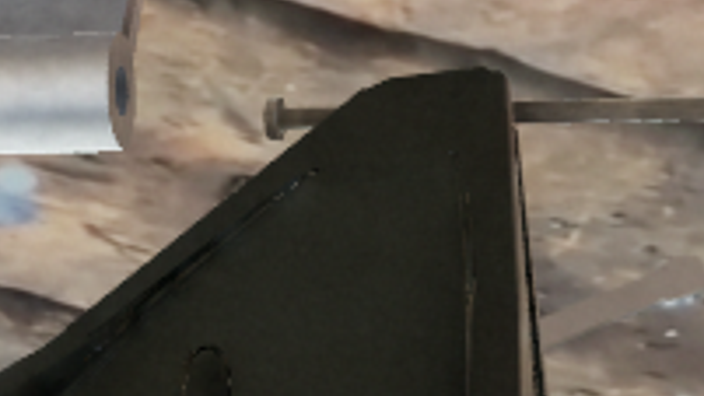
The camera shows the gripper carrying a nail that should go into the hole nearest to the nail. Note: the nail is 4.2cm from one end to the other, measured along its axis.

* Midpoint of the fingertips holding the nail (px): (352, 120)
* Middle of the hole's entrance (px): (121, 90)
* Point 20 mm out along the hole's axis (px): (339, 82)
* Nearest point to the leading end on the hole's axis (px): (274, 85)
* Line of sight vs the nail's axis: 74 degrees
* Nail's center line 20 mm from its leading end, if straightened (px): (495, 111)

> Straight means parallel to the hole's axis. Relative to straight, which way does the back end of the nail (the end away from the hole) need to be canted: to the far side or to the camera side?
Far side

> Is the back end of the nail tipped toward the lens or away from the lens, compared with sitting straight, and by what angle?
Toward the lens, 7°
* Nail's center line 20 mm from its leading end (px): (492, 113)
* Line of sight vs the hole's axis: 76 degrees
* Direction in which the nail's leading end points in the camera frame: [-0.97, 0.03, 0.23]

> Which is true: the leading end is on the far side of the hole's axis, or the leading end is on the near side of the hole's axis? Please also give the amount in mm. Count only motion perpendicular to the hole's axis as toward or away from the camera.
3.0 mm to the near side

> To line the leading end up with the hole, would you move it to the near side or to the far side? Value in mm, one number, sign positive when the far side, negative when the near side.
3.0

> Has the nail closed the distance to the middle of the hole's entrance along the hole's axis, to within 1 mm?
No

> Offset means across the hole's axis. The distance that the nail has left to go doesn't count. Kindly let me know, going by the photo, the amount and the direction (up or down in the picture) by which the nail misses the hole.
Down, 3.0 mm

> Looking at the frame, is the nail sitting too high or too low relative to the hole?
Too low
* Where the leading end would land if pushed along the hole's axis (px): (114, 124)

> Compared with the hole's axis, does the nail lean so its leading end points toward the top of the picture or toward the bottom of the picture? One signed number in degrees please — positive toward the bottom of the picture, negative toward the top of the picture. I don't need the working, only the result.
0

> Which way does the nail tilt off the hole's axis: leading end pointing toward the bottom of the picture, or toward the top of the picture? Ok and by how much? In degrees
0 degrees
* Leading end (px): (269, 119)
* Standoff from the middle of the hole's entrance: 14.1 mm
